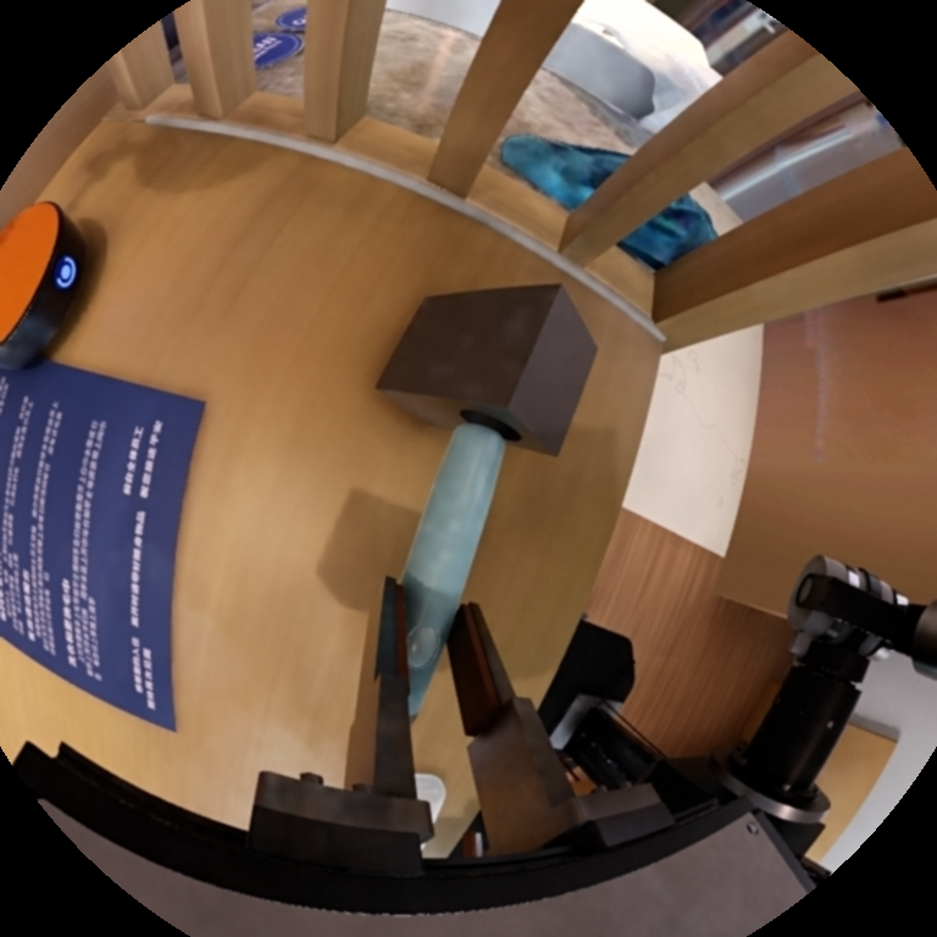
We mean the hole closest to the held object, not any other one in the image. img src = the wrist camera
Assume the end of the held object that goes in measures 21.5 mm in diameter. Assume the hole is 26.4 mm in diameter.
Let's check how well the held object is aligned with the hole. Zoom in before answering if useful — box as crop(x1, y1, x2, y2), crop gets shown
crop(350, 300, 650, 600)
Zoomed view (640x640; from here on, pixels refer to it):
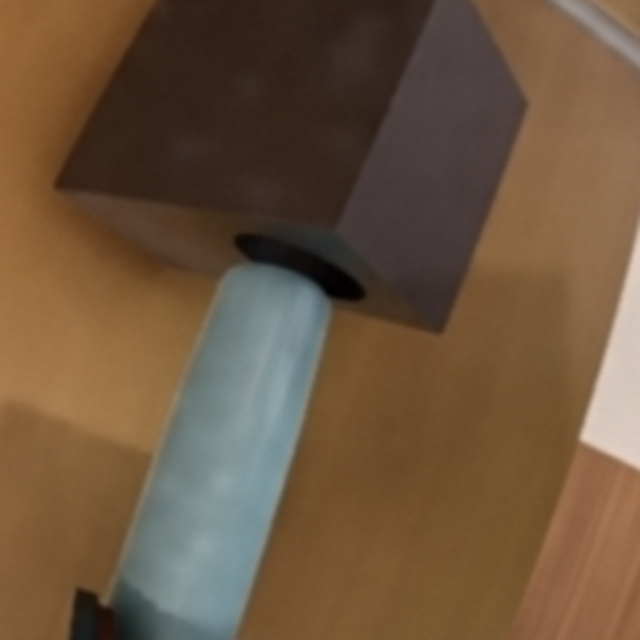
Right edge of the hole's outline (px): [364, 298]
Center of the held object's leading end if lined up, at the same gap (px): [288, 292]
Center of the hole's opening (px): [298, 268]
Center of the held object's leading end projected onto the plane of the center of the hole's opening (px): [291, 257]
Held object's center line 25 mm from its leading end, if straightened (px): [222, 412]
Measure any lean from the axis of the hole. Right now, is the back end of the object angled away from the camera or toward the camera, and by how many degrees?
Toward the camera, 7 degrees
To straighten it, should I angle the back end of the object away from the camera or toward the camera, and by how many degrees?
Away from the camera, 7 degrees
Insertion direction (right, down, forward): [0.41, -0.91, 0.12]
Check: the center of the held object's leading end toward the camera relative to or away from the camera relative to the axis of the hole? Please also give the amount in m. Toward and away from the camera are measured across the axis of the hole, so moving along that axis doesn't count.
0.0051 m toward
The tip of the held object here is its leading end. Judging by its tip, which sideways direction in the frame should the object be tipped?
Right
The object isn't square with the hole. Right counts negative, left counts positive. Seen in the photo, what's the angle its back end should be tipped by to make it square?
6°
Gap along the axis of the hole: 0.0050 m
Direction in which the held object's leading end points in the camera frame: [0.30, -0.92, 0.24]
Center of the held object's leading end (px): [280, 282]
